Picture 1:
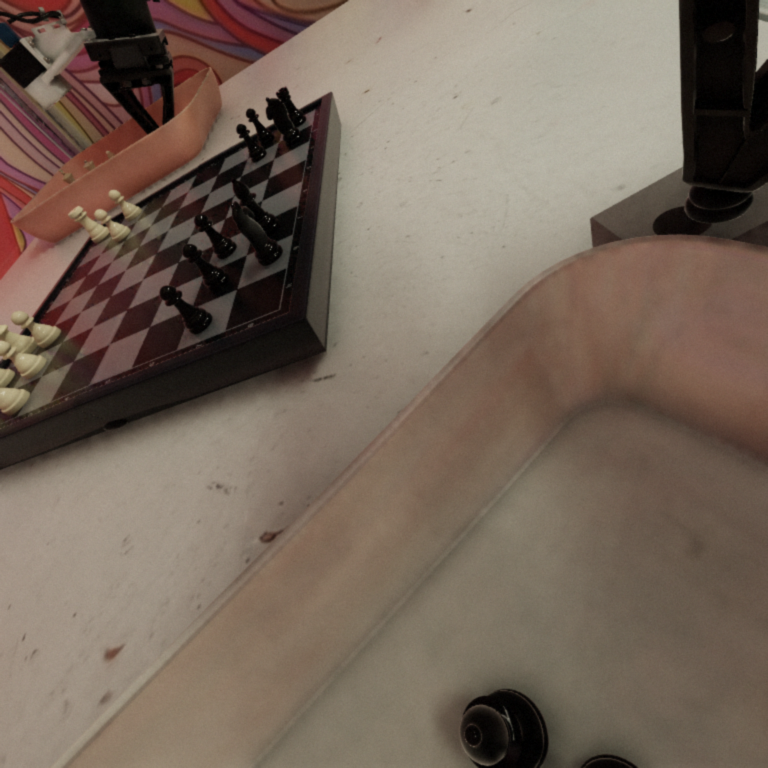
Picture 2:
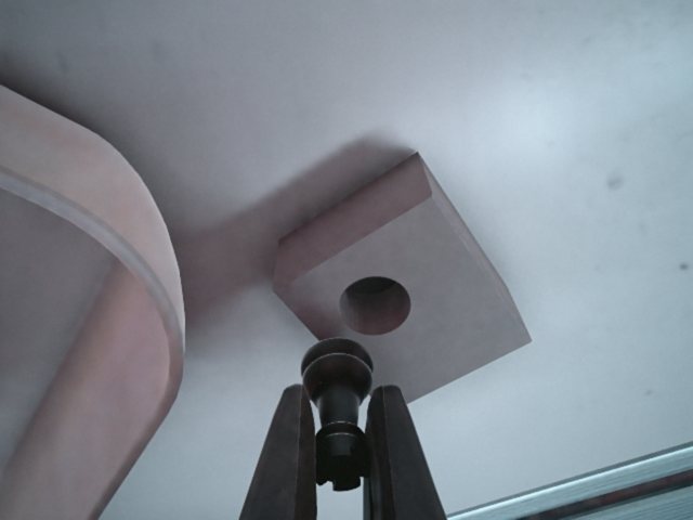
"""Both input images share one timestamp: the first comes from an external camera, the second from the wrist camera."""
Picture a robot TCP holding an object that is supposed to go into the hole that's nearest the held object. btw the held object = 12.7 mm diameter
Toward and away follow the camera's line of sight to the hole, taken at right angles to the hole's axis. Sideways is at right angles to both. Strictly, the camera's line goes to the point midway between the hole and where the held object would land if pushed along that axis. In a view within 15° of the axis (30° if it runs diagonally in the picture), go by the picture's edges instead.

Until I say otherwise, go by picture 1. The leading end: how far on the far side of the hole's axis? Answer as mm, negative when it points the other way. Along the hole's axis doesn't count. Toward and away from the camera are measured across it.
-6
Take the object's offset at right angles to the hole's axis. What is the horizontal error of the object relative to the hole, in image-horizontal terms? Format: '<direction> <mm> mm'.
right 7 mm
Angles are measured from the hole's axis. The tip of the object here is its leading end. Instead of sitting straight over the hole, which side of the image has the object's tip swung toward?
Left
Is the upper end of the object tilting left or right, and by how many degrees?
Right, 2.3 degrees
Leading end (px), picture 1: [716, 206]
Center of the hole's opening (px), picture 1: [682, 222]
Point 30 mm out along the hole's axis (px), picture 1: [693, 106]
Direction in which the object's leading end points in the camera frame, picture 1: [0.38, 0.57, 0.73]
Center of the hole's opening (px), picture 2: [374, 306]
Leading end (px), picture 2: [336, 363]
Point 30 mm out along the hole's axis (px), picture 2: [389, 432]
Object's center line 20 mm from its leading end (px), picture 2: [340, 458]
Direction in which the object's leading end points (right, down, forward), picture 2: [-0.04, -0.56, 0.83]
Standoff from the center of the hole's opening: 9 mm
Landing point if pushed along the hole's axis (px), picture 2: [336, 332]
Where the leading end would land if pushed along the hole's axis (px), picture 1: [712, 236]
